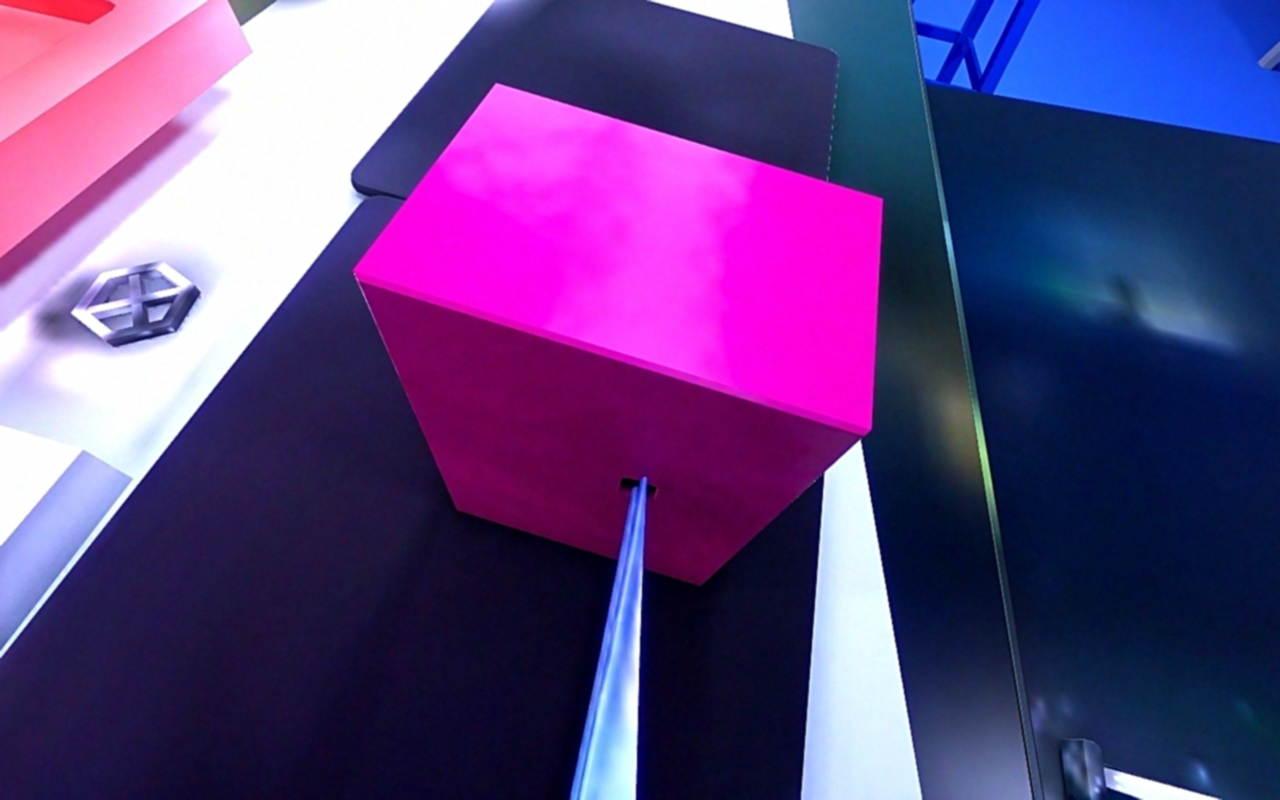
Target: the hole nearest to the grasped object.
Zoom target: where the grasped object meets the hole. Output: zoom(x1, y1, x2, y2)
zoom(470, 350, 800, 680)
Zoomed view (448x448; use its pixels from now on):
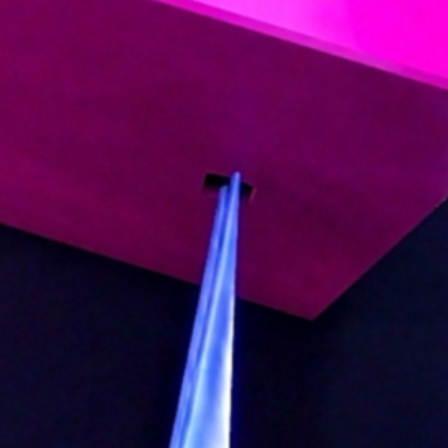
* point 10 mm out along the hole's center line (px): (204, 270)
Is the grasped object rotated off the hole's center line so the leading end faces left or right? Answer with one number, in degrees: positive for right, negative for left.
-8
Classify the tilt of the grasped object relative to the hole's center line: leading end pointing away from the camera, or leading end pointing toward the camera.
away
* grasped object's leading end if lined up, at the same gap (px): (225, 199)
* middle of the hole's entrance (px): (228, 190)
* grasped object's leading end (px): (230, 181)
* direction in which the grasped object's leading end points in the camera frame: [0.10, -0.78, 0.62]
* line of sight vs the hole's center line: 68 deg
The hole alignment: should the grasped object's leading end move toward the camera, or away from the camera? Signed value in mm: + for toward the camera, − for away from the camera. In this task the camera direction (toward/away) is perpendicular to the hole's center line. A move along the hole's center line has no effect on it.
-6
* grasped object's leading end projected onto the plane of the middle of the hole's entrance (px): (233, 171)
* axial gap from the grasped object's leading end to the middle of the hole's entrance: 1 mm
